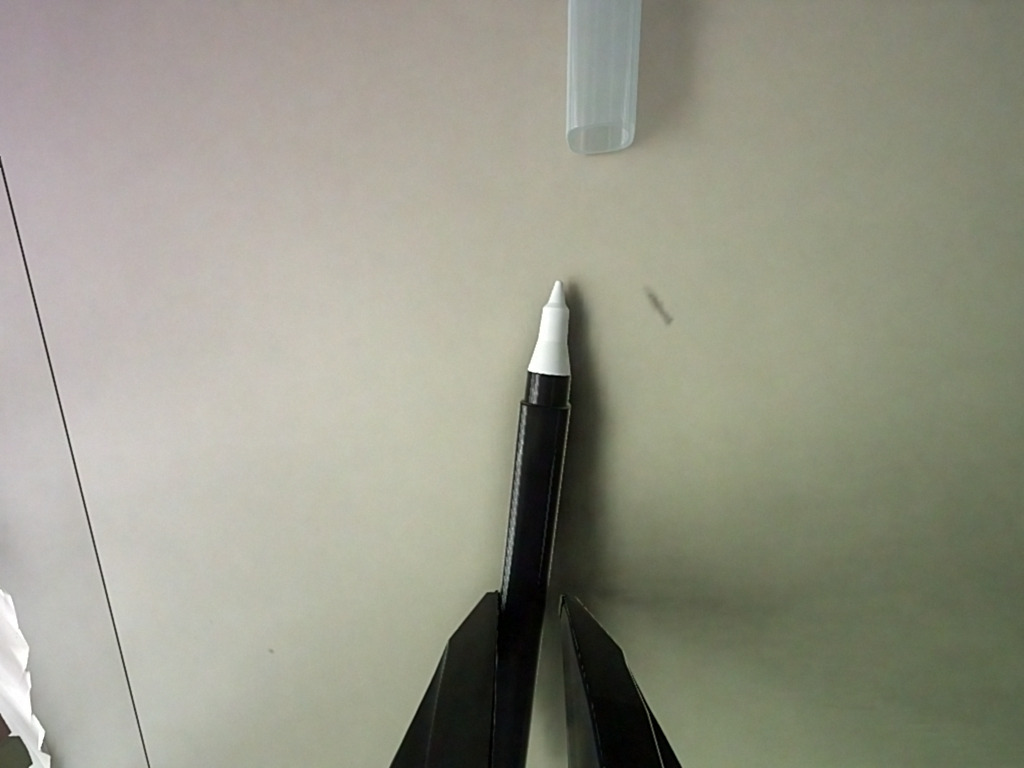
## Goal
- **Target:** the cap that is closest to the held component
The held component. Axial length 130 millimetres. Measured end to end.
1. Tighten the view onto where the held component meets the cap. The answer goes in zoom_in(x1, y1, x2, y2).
zoom_in(350, 90, 800, 540)
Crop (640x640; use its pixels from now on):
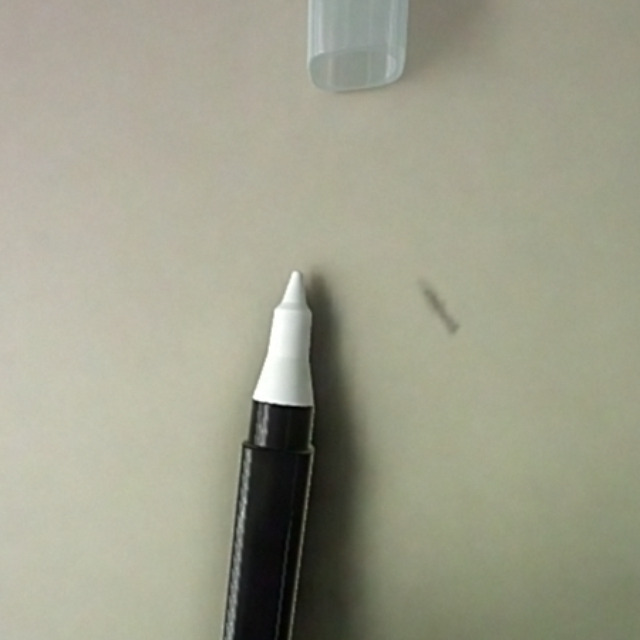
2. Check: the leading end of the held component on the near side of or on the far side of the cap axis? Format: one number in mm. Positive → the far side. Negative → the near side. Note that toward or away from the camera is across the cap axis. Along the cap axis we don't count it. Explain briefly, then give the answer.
Leading end at (298, 269), cap at (355, 70)
Gap along the axis ≈ 21.0 mm
Pushed straight in, it lands at (300, 90)
Its miss has a component of 14.5 px to the far side
Scale that way ≈ 3.7 px/mm
Offset = 14.5 / 3.7 = 3.9 mm
Answer: 3.9
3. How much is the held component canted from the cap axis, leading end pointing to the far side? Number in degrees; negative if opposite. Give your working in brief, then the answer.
If it were straight, the held component would be seen about 86° from end-on
It's seen about 81° from end-on
Its tail end leans 86 - 81 = 5° to the near side, so its leading end points to the far side
Answer: 5
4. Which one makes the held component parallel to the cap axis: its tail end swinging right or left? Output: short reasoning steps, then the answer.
Leading end at (298, 269)
30 mm back along its center line: (273, 491)
If it were straight, that would be at (295, 487)
The difference has a component of 21.0 px left
At about 7.12 px/mm, that's 21.0 / 7.12 = 2.9 mm
Its tail end leans asin(2.9 / 30) = 6° that way, so its leading end points right
Answer: Right
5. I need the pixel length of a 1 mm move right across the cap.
9.2
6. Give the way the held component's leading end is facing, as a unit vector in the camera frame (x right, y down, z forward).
[0.10, -0.99, -0.14]
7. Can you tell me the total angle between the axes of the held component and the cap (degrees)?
8
